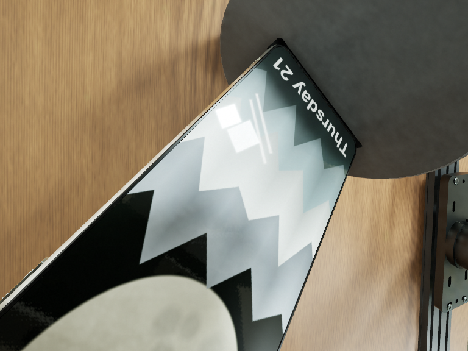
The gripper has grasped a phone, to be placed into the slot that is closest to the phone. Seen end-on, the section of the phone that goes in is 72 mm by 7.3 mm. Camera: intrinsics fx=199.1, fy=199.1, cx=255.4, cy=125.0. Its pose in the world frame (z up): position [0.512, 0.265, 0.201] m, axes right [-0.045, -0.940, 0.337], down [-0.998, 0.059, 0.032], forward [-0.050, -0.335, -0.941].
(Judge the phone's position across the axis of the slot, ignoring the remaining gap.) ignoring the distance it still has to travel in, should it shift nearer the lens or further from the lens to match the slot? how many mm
further from the lens, 4 mm

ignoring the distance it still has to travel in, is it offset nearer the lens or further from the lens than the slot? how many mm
nearer the lens, 4 mm

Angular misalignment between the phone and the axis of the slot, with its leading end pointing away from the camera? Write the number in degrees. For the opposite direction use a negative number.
-1

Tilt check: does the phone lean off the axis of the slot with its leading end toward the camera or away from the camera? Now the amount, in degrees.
1 degree toward

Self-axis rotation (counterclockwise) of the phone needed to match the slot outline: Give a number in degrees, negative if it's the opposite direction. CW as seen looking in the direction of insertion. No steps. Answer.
1

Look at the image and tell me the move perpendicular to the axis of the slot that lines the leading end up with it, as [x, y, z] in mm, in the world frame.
[-2.2, -0.2, -3.8]

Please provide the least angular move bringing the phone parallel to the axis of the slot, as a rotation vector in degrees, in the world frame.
[1, 1, 0]

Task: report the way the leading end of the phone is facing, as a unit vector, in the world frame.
[0.63, -0.72, -0.31]
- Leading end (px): (319, 98)
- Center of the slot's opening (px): (316, 100)
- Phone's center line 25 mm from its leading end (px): (298, 131)
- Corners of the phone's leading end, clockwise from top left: (276, 50), (286, 43), (357, 140), (345, 142)
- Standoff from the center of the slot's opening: 2 mm
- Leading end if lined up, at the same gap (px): (315, 103)
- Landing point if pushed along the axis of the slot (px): (321, 95)
